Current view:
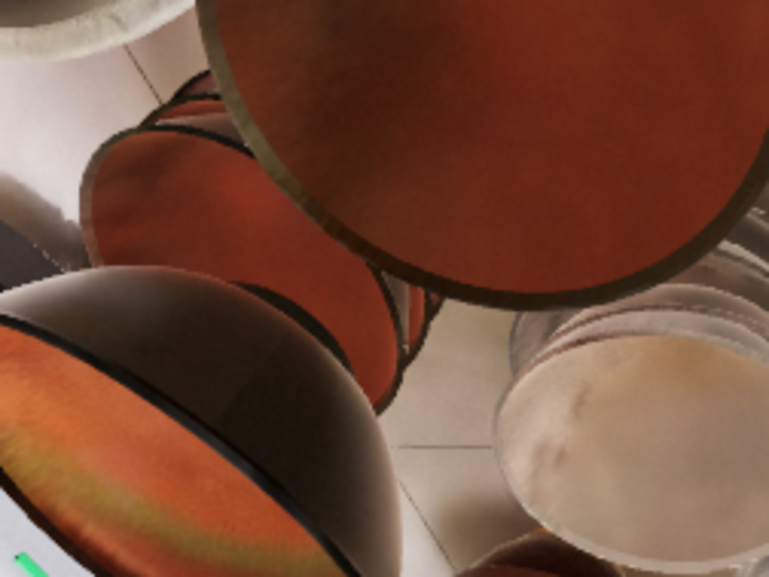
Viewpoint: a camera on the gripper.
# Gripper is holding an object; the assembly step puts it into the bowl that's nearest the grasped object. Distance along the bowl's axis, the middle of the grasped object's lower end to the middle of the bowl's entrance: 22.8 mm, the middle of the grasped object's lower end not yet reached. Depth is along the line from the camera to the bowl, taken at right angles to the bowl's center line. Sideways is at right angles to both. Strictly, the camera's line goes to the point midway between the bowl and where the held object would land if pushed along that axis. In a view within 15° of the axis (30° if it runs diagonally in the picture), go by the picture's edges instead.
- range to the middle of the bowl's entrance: 21.5 cm
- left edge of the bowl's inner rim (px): (87, 181)
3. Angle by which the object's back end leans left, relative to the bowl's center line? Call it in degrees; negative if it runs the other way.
0
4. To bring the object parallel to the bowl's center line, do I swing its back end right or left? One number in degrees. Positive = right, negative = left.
0
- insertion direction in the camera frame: [0.53, -0.58, 0.62]
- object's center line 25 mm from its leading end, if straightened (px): (218, 424)
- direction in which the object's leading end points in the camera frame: [0.52, -0.57, 0.64]
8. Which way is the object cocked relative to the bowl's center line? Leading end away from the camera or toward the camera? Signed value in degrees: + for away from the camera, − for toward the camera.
1
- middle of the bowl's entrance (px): (223, 299)
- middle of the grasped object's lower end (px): (271, 357)
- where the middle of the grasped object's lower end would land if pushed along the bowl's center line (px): (313, 304)
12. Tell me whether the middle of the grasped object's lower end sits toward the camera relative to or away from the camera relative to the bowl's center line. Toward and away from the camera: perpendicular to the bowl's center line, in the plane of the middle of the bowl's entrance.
toward
